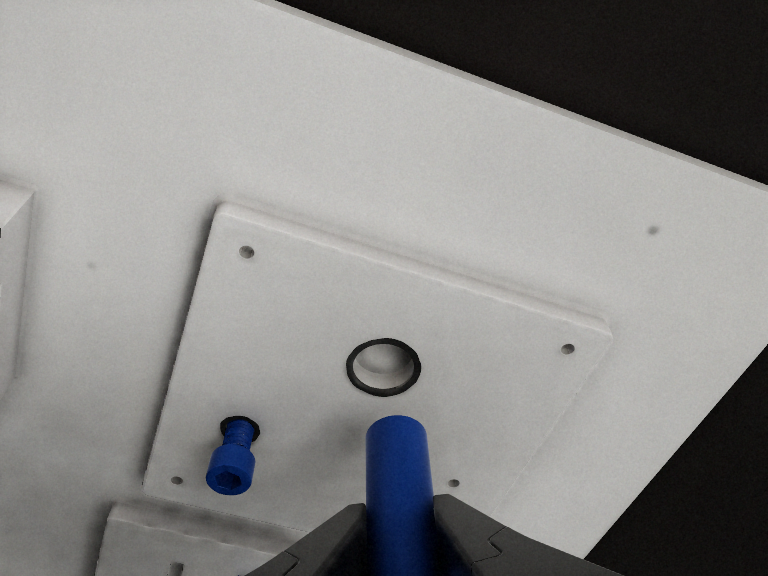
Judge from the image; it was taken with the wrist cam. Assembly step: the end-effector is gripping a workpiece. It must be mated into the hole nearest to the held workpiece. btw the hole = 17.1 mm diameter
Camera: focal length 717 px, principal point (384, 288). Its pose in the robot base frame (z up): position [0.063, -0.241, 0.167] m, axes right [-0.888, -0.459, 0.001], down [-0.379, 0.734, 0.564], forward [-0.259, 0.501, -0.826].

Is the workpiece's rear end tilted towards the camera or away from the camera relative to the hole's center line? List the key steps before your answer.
Leading end at (396, 437)
30 mm back along its center line: (401, 530)
If it were straight, that would be at (398, 534)
The difference has a component of 3.6 px towards the camera
At about 2.79 px/mm, that's 3.6 / 2.79 = 1.3 mm
Its rear end leans asin(1.3 / 30) = 2° that way, so its leading end points away from the camera
=> Towards
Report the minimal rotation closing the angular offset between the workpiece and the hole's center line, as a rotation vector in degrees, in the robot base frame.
[-3, 0, 0]
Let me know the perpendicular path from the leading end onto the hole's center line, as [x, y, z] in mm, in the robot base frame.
[6.0, -4.4, 0.0]
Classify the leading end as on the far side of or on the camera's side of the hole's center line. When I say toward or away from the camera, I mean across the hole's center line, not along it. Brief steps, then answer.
Leading end at (396, 437), hole at (383, 367)
Gap along the axis ≈ 19.9 mm
Pushed straight in, it lands at (395, 385)
Its miss has a component of 18.0 px away from the camera
Scale that way ≈ 2.68 px/mm
Offset = 18.0 / 2.68 = 6.7 mm
=> Far side
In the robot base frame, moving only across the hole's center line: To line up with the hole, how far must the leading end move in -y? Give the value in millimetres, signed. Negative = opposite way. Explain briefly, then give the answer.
Move right ≈ -3.3 mm, along [-0.88, -0.47, 0.00]
Move away from the camera ≈ -6.7 mm, along [-0.47, 0.88, 0.00]
y: -3.3 × -0.47 + -6.7 × 0.88 = -4.3 mm
=> 4.3
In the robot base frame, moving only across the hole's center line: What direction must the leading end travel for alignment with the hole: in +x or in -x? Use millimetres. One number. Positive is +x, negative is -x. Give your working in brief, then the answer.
Move right ≈ -3.3 mm, along [-0.88, -0.47, 0.00]
Move away from the camera ≈ -6.7 mm, along [-0.47, 0.88, 0.00]
x: -3.3 × -0.88 + -6.7 × -0.47 = 6.1 mm
=> 6.1
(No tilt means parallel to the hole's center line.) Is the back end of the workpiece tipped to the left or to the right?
right
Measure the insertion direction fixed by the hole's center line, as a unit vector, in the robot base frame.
[0.00, 0.00, -1.00]
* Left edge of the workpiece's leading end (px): (365, 438)
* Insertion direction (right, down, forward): [0.00, -0.56, 0.83]
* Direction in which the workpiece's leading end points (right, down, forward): [-0.03, -0.53, 0.85]
